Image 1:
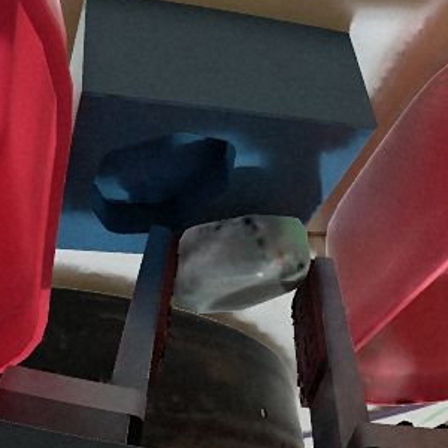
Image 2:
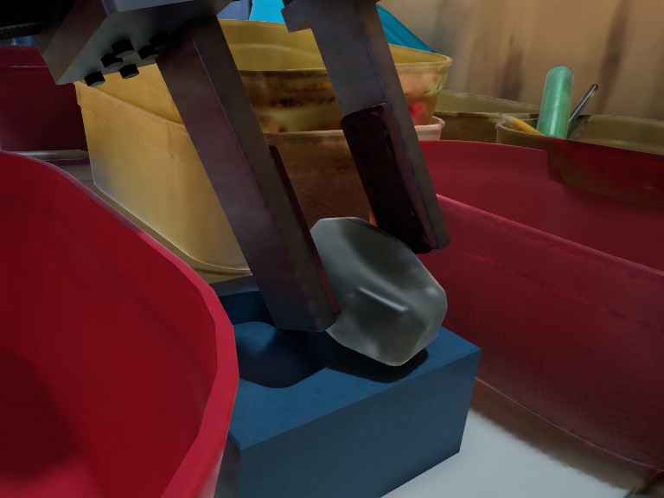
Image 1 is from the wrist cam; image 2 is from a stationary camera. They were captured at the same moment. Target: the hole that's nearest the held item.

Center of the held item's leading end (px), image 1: (233, 237)
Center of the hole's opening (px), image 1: (160, 189)
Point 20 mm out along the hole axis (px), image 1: (166, 258)
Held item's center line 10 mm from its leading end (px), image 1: (237, 272)
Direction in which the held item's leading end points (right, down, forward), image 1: [-0.13, -0.91, 0.39]
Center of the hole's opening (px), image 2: (260, 332)
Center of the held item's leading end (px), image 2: (358, 310)
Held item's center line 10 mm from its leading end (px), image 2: (369, 279)
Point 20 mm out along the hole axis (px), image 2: (264, 260)
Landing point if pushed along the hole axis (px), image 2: (356, 330)
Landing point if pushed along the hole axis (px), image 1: (230, 218)

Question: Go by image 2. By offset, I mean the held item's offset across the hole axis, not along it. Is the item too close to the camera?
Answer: No.

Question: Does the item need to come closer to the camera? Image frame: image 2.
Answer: Yes.

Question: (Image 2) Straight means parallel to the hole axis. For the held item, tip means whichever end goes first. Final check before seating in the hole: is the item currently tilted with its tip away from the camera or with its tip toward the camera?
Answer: It is tilted with its tip 8° away from the camera.

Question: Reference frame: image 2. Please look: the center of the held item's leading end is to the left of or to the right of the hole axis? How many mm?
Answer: Right, 25 mm

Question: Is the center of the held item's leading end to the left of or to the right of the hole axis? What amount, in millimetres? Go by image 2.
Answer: Right, 25 mm
